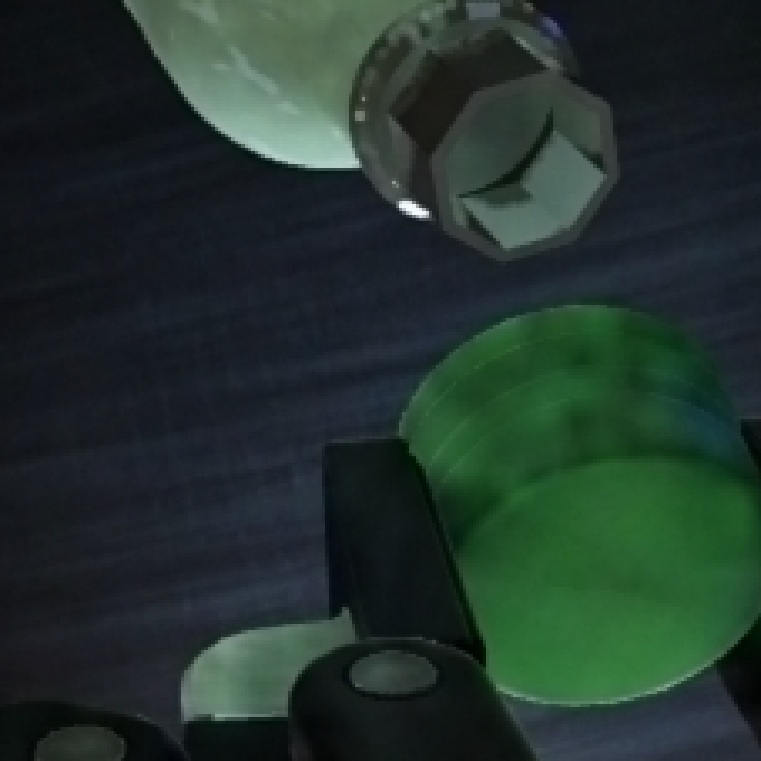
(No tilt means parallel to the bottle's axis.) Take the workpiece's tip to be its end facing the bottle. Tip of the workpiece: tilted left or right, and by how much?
Right by 9°
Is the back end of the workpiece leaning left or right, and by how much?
Left, 9°
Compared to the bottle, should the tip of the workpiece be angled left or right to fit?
Left.
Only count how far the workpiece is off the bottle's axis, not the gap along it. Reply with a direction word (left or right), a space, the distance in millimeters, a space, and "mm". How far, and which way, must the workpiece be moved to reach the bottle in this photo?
right 18.0 mm
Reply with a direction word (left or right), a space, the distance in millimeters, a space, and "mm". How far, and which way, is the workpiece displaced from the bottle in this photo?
left 18.0 mm
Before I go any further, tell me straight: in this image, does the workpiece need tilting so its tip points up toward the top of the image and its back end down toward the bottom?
No
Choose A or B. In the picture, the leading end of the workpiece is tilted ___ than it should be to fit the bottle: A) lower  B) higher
B
